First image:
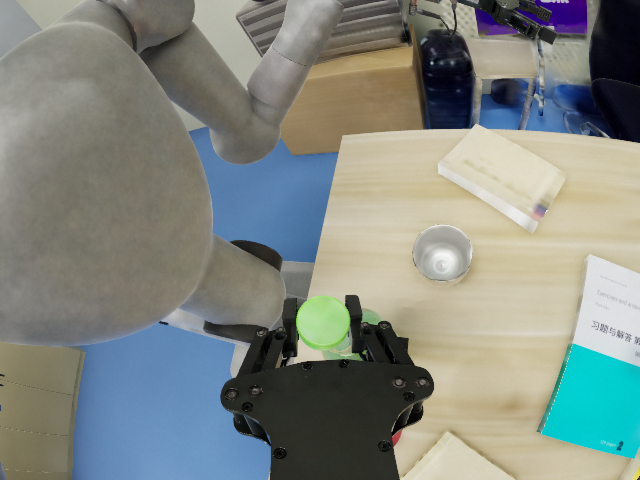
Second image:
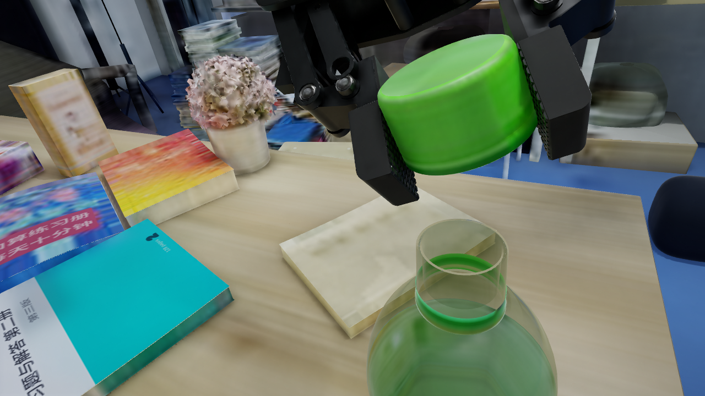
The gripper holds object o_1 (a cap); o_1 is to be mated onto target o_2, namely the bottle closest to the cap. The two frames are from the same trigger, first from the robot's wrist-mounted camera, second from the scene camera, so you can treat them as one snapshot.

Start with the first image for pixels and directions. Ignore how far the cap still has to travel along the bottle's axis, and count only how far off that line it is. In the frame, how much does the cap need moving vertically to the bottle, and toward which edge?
1.7 mm, toward the bottom edge
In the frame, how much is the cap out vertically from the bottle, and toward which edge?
1.7 mm, toward the top edge
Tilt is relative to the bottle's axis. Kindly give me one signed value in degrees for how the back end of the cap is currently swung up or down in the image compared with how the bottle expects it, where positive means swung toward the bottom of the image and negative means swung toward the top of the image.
-10°
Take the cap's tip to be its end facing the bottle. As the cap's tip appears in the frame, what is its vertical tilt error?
Tip tilted down
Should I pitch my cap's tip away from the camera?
No.
